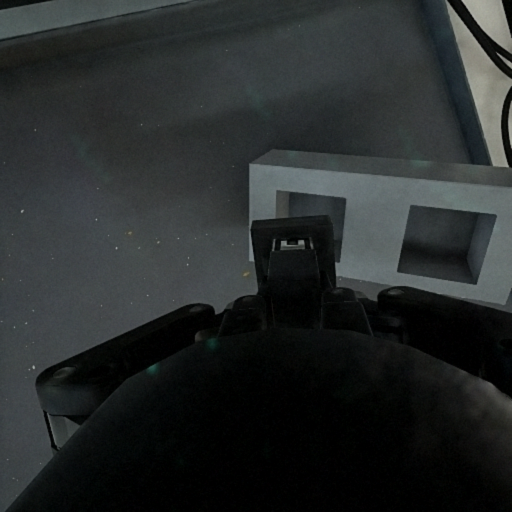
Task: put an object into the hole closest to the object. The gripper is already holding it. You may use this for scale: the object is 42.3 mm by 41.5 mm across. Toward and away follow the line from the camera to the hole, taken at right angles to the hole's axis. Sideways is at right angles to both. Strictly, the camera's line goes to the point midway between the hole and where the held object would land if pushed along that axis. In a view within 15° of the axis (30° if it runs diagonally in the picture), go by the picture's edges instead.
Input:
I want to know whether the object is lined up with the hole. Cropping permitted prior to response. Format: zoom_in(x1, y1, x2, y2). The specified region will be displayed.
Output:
zoom_in(210, 190, 400, 380)
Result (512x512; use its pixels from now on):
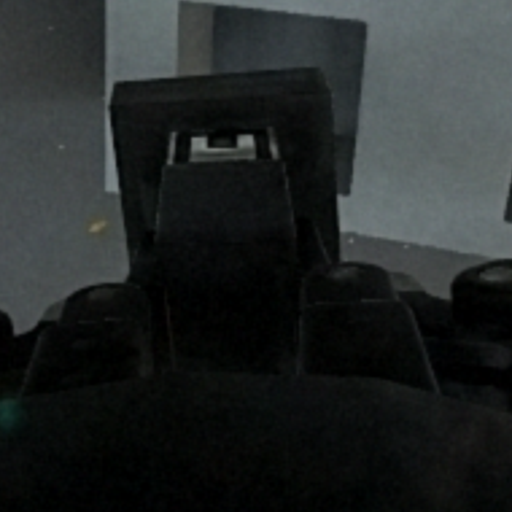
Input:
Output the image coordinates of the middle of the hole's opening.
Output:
(265, 99)
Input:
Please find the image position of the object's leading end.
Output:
(227, 168)
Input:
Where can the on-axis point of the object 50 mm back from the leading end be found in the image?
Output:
(228, 300)
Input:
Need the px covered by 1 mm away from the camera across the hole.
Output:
3.9
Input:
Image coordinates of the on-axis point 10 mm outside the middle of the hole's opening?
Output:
(256, 115)
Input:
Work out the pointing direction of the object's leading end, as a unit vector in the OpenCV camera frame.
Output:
[0.09, -0.43, 0.90]
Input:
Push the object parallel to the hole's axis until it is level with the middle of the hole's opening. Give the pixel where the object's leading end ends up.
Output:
(266, 98)
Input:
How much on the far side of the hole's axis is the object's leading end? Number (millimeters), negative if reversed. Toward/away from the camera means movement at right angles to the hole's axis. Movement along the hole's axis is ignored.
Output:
0
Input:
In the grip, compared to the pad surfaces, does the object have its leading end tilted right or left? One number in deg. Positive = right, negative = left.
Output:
1.3
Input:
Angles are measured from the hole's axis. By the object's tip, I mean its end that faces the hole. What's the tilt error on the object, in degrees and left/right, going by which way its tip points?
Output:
12.0° left
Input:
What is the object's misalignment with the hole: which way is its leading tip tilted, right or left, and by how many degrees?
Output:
Left, 12.0 degrees
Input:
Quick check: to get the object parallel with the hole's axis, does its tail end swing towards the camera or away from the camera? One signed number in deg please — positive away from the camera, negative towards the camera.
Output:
6.7
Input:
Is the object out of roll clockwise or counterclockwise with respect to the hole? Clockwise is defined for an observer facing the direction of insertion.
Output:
Counterclockwise
